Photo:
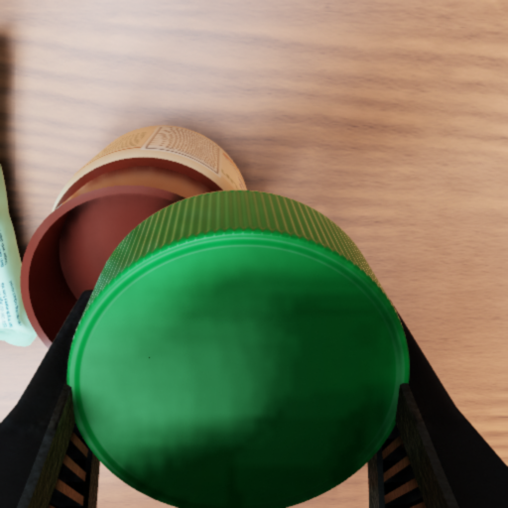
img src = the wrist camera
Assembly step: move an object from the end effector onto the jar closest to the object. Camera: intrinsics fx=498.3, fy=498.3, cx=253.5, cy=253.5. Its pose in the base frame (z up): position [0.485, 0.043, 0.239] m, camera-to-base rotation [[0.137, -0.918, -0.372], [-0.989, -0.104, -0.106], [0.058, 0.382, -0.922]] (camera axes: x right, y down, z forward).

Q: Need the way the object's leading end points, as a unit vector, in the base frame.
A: [0.00, 0.01, -1.00]
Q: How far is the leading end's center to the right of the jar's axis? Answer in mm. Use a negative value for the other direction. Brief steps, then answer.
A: Leading end at (237, 327), jar at (138, 295)
Gap along the axis ≈ 13.1 mm
Pushed straight on, it lands at (236, 301)
Its miss has a component of 98.1 px to the right
Scale that way ≈ 3.87 px/mm
Offset = 98.1 / 3.87 = 25.3 mm
Answer: 25.3
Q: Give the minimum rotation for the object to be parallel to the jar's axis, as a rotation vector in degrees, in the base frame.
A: [0, 0, 0]
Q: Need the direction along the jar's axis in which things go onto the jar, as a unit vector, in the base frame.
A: [0.00, 0.00, -1.00]
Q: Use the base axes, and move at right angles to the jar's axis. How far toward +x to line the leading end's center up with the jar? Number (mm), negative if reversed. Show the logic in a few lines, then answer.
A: Move to the right ≈ -25.3 mm, along [-0.03, -1.00, 0.00]
Move further from the camera ≈ 2.0 mm, along [-1.00, 0.03, 0.00]
x: -25.3 × -0.03 + 2.0 × -1.0 = -1.2 mm
Answer: -1.2
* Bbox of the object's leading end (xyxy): [92, 189, 377, 438]
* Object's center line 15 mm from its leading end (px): (240, 363)
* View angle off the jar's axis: 29°
